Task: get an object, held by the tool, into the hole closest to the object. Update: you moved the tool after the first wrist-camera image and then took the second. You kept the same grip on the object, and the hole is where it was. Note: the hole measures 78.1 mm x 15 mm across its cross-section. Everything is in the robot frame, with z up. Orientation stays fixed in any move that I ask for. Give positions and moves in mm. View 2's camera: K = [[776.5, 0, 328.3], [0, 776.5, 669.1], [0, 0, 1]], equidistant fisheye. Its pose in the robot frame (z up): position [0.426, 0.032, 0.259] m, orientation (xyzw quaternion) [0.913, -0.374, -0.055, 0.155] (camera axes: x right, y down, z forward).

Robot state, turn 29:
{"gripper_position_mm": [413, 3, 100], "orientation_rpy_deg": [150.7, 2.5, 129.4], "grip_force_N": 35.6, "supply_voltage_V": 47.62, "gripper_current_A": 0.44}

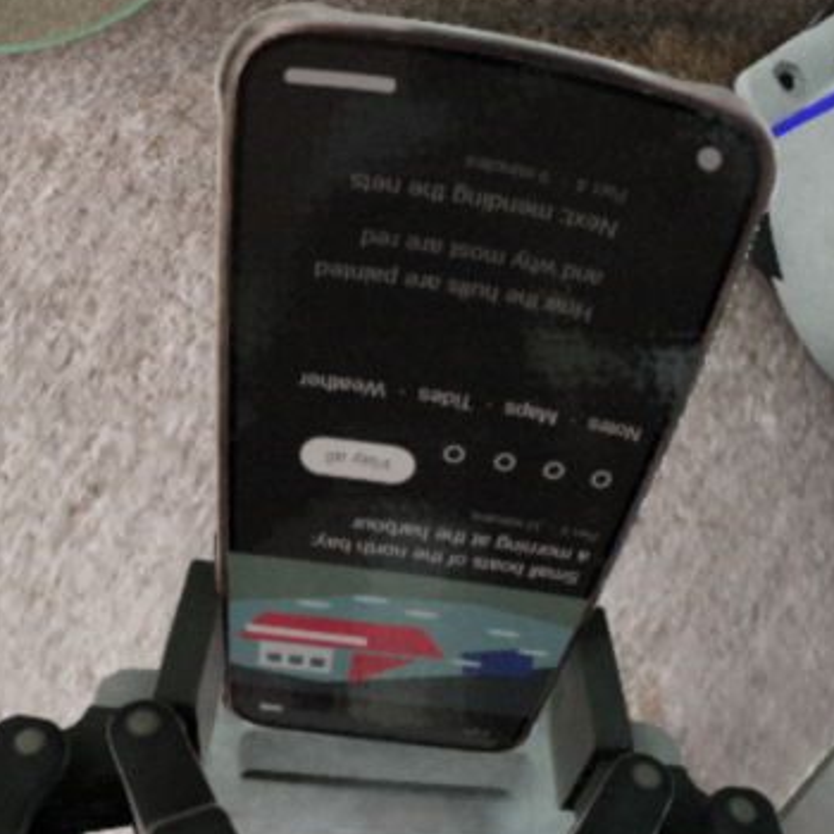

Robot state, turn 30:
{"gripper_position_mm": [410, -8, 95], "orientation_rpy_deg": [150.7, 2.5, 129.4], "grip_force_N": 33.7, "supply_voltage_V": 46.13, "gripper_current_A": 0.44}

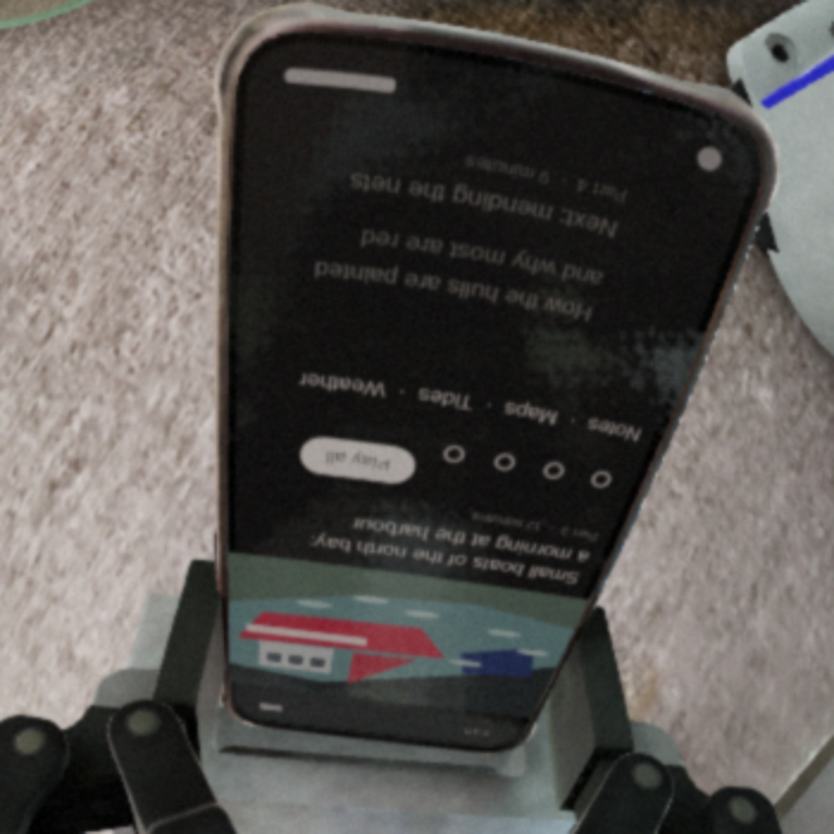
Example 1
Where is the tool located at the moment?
[410, -8, 95]
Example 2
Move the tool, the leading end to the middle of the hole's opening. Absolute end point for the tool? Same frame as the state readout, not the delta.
[407, -11, 93]
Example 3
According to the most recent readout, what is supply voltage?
46.13 V
